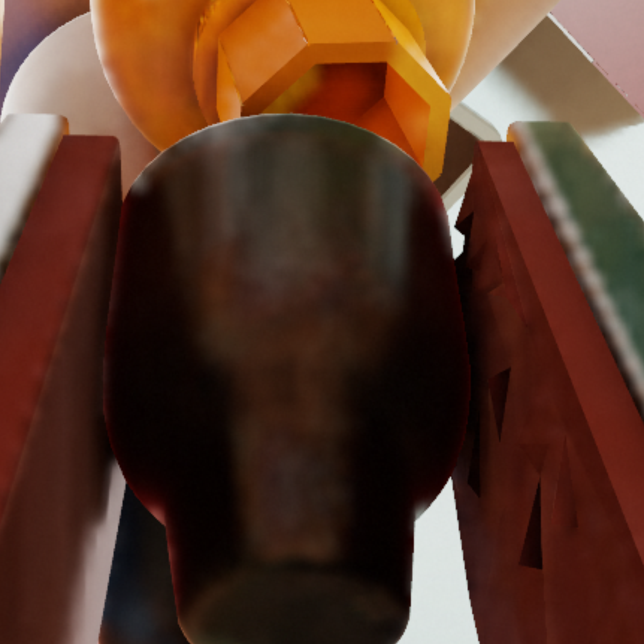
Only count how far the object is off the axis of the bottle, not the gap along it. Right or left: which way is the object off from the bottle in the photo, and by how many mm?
Left, 5.8 mm

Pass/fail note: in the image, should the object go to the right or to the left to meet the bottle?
To the right

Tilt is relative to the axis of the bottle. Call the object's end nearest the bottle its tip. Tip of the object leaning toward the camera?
Yes

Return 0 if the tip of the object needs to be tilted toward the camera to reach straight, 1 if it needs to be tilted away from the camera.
1

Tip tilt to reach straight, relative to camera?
7° away from the camera.

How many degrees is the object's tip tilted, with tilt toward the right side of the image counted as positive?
12°

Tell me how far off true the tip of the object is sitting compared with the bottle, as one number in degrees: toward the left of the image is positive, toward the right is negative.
-12°
